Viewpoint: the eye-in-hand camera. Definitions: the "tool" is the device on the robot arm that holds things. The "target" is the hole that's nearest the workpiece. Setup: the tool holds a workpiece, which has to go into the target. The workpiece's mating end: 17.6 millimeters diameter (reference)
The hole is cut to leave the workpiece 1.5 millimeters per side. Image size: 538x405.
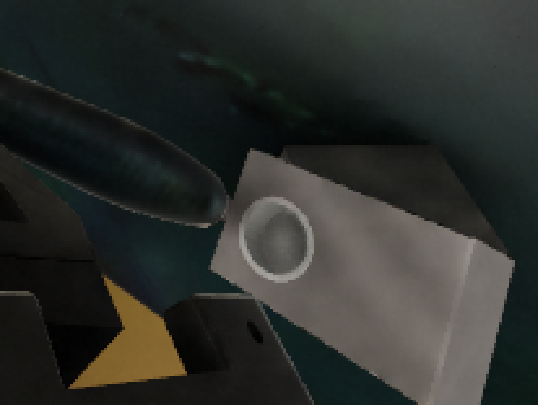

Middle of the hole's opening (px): (274, 237)
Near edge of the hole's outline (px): (306, 251)
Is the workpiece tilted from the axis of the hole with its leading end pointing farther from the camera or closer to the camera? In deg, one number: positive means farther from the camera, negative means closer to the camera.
-1
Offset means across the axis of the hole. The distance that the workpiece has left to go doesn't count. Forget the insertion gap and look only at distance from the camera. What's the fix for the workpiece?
Move it toward the camera.
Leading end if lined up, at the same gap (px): (256, 230)
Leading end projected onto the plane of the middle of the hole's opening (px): (239, 214)
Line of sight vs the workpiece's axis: 35°
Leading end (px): (220, 206)
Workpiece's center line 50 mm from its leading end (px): (121, 161)
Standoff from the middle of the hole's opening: 10.6 mm
